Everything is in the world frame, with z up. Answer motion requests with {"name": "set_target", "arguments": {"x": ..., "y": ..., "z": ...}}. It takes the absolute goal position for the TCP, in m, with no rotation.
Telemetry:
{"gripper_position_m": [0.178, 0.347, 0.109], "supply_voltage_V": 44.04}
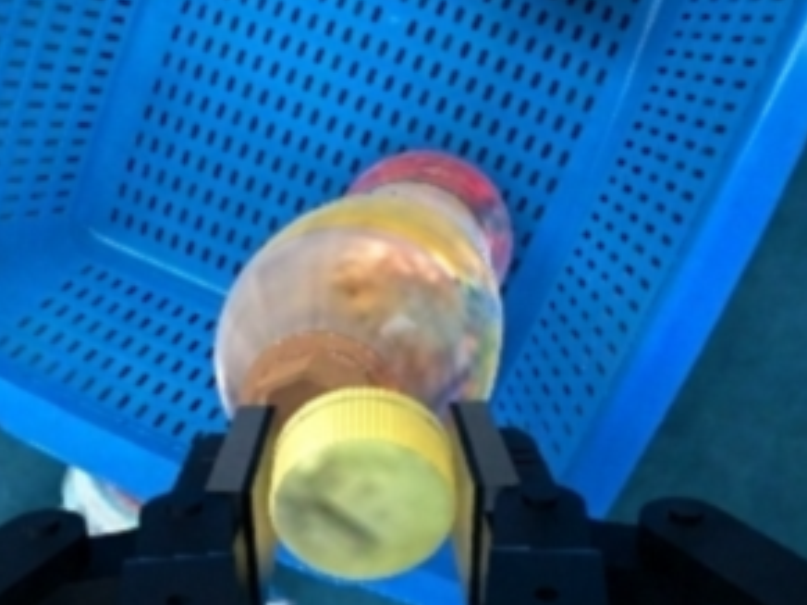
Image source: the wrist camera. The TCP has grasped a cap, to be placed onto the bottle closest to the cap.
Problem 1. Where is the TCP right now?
[0.178, 0.347, 0.109]
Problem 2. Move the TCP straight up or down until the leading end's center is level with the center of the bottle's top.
{"name": "set_target", "arguments": {"x": 0.178, "y": 0.347, "z": 0.103}}
